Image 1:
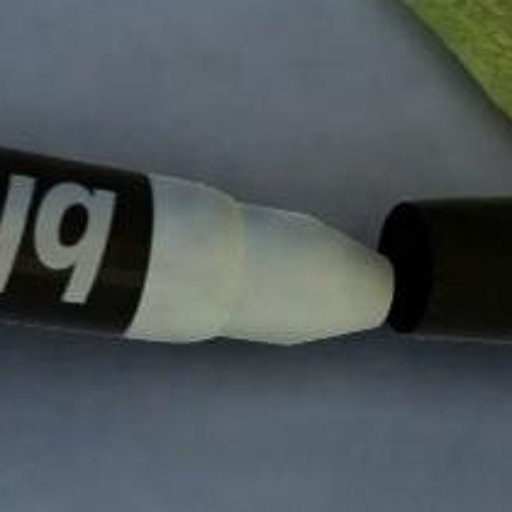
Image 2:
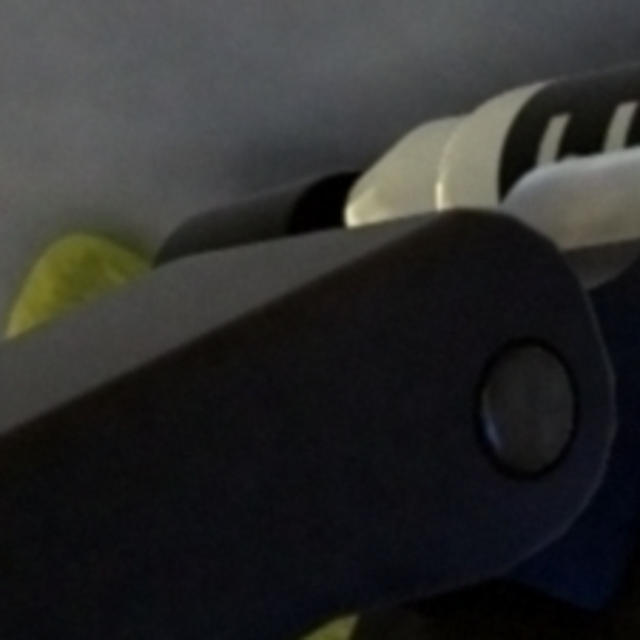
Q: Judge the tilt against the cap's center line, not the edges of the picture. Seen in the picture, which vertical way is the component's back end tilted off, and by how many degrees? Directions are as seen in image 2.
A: Down, 8°
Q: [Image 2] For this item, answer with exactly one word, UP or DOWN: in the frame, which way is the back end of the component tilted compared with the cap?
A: DOWN
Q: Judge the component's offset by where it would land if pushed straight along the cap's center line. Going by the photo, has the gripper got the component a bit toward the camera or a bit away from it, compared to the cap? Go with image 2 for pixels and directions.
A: A bit away from the camera, 2.5 mm.
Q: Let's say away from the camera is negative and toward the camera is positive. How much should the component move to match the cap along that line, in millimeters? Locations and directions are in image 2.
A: +2.5 mm
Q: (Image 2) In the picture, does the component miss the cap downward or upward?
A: It misses upward in the picture.
